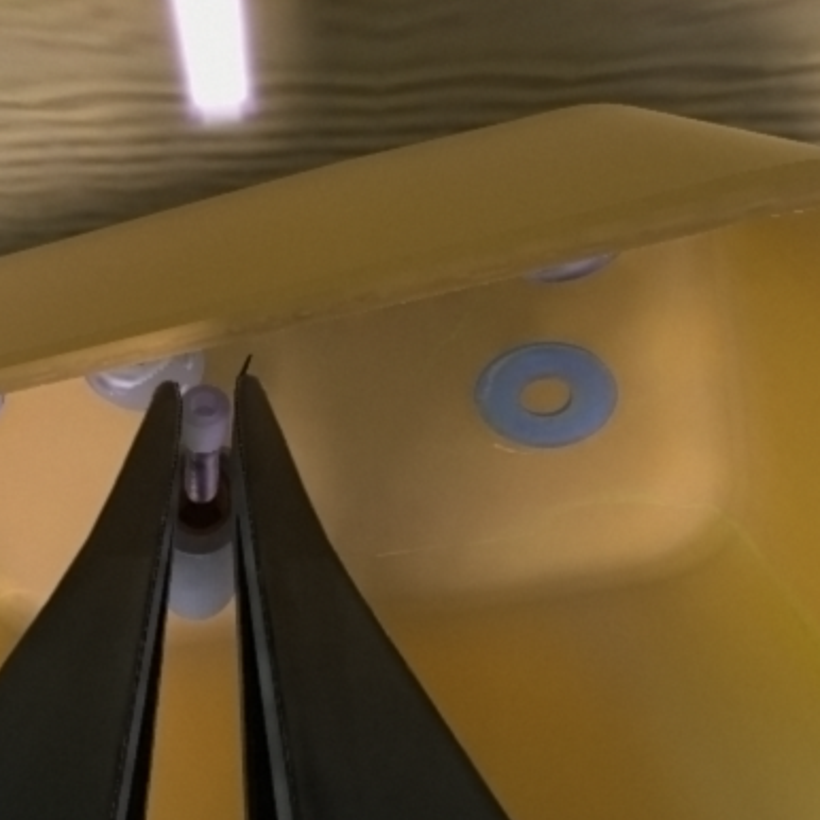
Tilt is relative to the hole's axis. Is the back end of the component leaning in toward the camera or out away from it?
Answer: away
